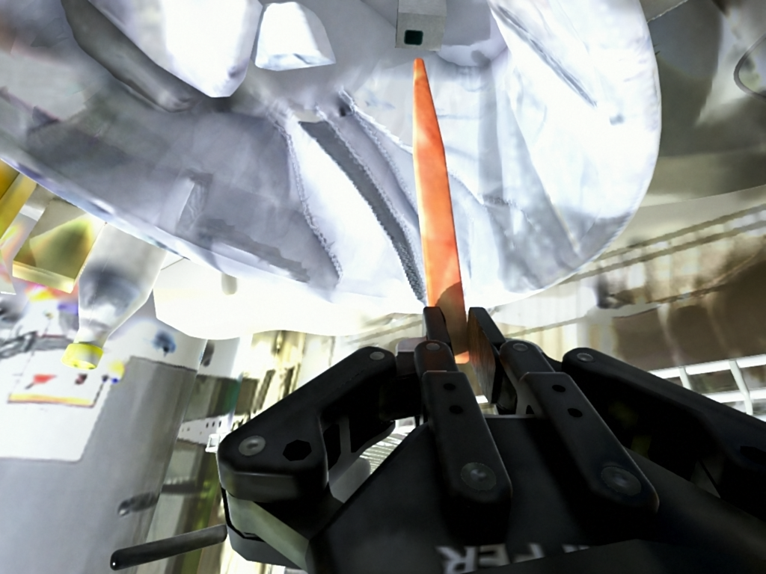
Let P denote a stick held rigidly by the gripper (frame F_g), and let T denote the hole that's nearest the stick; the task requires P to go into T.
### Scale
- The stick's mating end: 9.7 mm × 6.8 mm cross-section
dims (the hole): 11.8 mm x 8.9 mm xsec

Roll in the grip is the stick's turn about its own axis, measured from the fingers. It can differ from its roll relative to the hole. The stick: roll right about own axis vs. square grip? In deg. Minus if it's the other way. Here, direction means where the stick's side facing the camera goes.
5
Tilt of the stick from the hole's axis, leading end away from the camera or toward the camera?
Toward
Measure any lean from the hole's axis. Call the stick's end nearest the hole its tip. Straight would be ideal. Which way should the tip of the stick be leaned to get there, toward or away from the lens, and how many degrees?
Away from the lens, 4°
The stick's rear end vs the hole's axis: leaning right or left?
Right
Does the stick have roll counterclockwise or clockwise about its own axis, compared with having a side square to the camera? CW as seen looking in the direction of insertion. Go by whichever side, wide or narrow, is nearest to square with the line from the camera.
Clockwise
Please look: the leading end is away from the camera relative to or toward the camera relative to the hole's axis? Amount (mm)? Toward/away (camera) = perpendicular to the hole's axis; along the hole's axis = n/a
Toward, 0.3 mm
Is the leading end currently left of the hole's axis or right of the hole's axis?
Right
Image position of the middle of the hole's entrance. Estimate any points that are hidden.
[413, 37]
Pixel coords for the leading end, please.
[418, 62]
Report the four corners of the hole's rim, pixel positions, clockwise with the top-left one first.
[405, 30], [422, 31], [420, 44], [404, 43]
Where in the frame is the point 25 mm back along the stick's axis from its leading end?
[421, 86]
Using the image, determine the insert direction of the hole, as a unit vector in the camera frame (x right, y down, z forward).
[0.05, -0.86, 0.51]
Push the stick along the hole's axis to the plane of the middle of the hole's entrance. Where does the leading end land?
[418, 37]
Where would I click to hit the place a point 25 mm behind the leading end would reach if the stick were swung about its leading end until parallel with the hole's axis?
[418, 84]
